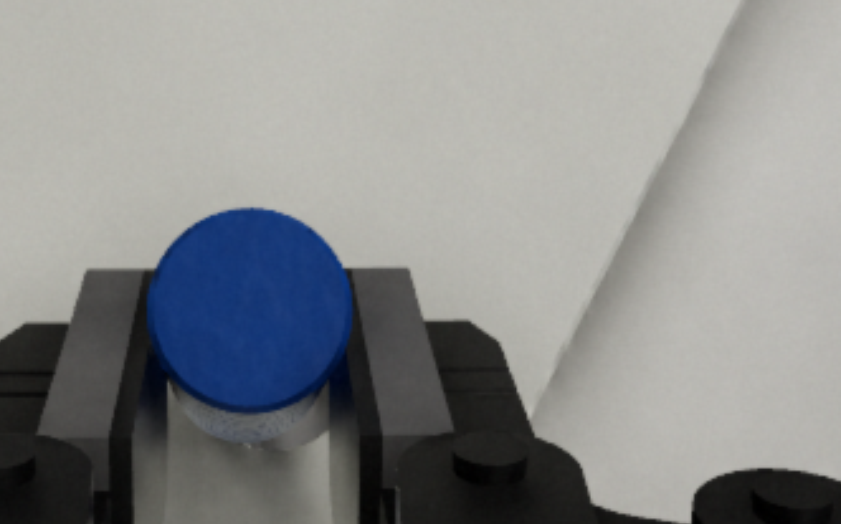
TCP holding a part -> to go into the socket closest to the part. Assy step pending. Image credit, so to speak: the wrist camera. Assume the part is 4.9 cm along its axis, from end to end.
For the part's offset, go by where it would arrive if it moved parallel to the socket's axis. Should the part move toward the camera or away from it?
away
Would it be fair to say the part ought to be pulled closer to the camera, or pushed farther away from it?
pushed
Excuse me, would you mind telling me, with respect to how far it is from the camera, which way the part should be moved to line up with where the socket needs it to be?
Farther from the camera
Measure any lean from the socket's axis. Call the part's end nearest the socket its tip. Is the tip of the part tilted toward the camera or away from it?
away
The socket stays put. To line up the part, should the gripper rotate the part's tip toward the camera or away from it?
Rotate the tip 15.8° toward the camera.
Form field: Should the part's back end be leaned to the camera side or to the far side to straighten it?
The back end should be leaned 15.8° to the far side.
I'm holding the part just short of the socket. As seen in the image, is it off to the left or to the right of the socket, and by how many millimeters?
To the left, 2.8 mm
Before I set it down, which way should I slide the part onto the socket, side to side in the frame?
Right
